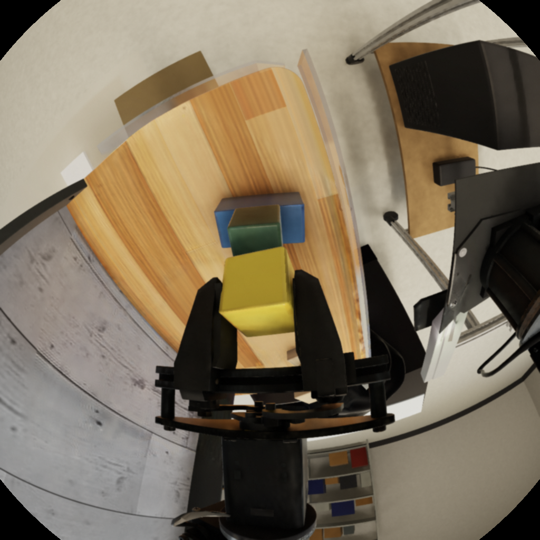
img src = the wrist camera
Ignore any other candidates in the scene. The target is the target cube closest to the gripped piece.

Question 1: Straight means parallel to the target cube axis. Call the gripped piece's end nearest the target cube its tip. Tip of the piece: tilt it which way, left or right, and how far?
4° to the right
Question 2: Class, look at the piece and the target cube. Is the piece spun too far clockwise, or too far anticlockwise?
anticlockwise
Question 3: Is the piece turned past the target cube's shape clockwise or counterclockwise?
counterclockwise
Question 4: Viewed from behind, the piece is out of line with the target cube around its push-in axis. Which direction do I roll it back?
Clockwise
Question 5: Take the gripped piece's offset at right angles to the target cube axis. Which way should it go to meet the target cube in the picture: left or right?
Left
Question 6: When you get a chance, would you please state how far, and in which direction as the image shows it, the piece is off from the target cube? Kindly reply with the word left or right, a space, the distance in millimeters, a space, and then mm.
right 5.0 mm
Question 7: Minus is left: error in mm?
5.0 mm
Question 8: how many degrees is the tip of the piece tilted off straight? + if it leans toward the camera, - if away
+18°
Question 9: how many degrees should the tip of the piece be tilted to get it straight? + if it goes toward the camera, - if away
-18°
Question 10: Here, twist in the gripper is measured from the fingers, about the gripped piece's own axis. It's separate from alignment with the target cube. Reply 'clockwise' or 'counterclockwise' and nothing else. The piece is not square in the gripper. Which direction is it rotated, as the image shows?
counterclockwise
